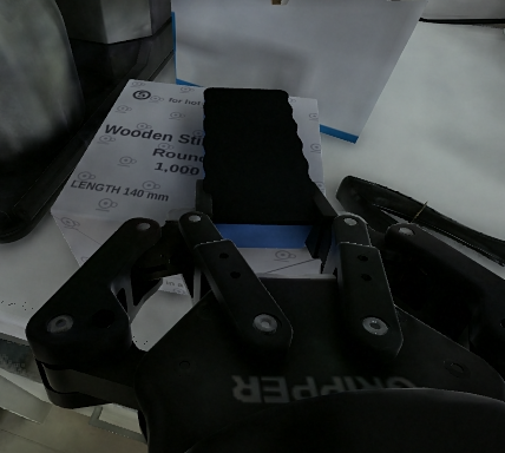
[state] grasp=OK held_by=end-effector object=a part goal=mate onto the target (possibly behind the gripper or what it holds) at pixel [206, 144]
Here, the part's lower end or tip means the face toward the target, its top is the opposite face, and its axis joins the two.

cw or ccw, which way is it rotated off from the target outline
ccw

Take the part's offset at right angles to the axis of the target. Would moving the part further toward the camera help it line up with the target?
No

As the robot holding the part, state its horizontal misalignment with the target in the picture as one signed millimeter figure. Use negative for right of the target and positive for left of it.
-26.1 mm

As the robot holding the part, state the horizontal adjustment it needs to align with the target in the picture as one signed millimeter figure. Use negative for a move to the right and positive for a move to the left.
+26.1 mm

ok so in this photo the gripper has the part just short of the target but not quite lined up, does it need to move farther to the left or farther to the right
farther to the left
